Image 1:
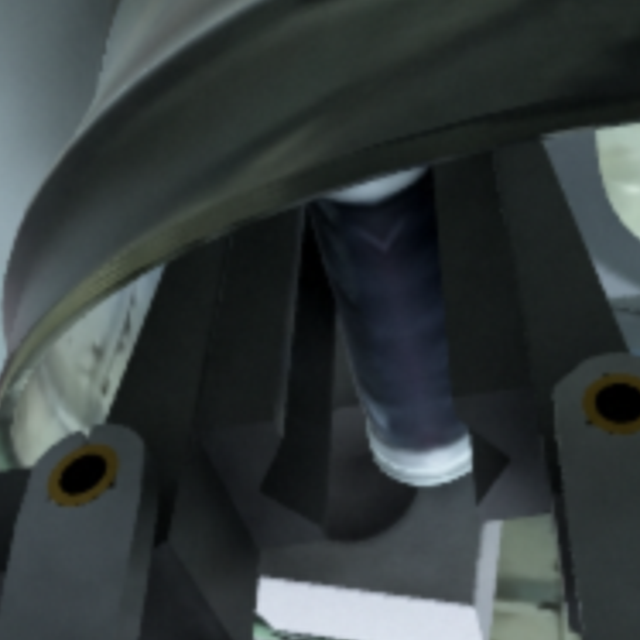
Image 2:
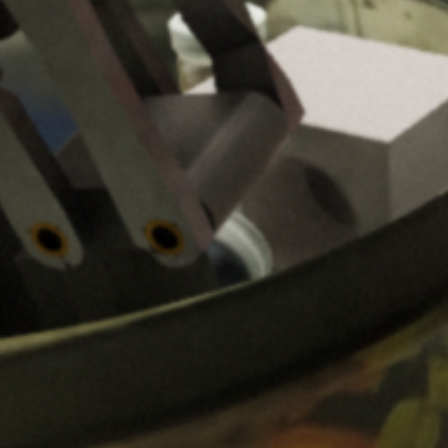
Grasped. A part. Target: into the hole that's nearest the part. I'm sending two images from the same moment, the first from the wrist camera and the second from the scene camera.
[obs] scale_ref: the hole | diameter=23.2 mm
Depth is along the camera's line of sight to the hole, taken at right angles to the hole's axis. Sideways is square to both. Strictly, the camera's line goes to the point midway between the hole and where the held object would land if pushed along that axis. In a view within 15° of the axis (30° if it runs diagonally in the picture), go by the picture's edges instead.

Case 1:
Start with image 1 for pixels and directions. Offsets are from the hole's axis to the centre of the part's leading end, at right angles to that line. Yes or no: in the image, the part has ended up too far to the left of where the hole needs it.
No
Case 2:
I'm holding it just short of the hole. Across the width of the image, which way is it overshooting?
To the right.
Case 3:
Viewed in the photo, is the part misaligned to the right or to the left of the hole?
Right
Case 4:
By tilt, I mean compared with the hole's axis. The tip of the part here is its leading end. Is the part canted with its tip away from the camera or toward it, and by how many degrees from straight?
Tip toward the camera, 18°
